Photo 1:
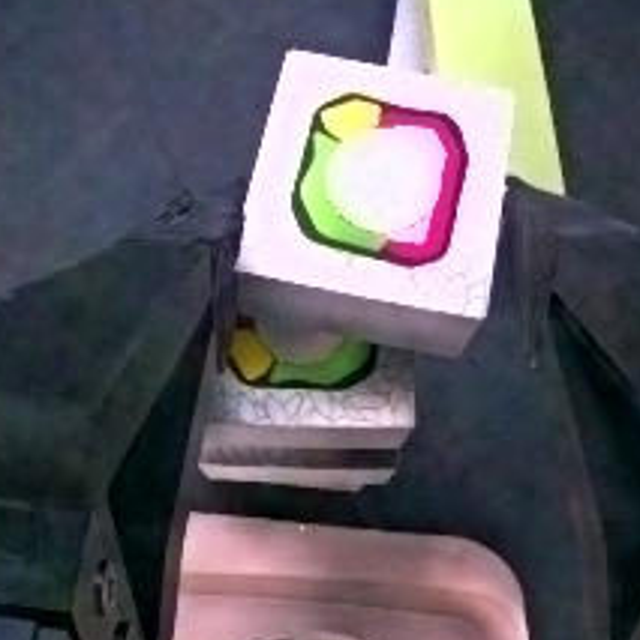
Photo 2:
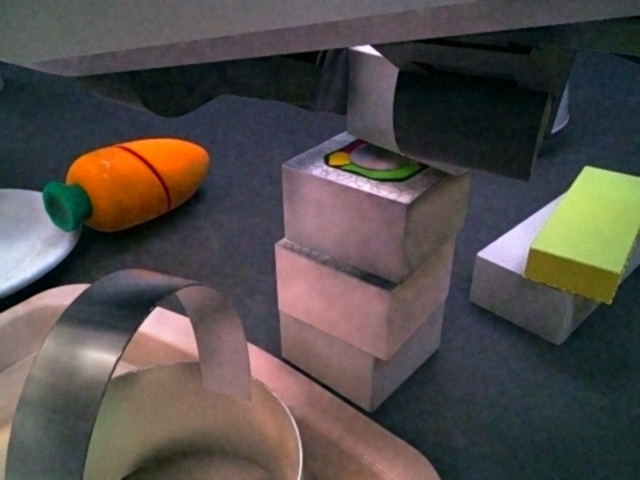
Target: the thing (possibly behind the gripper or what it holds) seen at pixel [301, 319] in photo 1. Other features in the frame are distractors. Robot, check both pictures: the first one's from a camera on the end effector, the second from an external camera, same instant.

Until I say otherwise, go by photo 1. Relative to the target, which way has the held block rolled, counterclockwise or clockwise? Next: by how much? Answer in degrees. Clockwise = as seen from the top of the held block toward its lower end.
clockwise, 11°

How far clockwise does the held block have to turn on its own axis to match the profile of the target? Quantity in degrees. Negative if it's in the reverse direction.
-11

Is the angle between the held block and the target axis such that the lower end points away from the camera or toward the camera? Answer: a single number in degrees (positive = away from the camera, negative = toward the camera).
1

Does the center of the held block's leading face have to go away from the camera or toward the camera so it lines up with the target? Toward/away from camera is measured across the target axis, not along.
toward

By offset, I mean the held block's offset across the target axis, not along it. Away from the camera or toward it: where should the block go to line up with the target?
Toward it

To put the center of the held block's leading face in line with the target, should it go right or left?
left

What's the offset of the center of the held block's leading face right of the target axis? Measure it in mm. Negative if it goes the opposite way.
9.8

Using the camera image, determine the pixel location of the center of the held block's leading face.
(369, 234)

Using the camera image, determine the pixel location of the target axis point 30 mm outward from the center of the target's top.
(302, 255)

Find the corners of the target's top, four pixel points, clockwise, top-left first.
(196, 215), (412, 220), (417, 428), (181, 422)

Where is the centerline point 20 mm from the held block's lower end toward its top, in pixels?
(379, 185)

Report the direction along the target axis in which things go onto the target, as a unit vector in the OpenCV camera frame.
[-0.02, 0.51, 0.86]

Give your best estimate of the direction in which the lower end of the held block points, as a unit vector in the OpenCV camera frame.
[-0.02, 0.50, 0.87]

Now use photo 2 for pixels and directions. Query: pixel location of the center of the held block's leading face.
(443, 136)

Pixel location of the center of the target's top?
(379, 156)

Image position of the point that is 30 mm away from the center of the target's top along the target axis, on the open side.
(385, 38)

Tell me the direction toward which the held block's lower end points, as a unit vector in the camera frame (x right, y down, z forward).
[0.02, 0.85, 0.53]

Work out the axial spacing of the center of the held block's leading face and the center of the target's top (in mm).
3.7 mm

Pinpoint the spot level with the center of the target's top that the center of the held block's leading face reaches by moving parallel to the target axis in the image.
(442, 149)

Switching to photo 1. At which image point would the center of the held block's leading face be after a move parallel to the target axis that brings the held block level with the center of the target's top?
(368, 242)
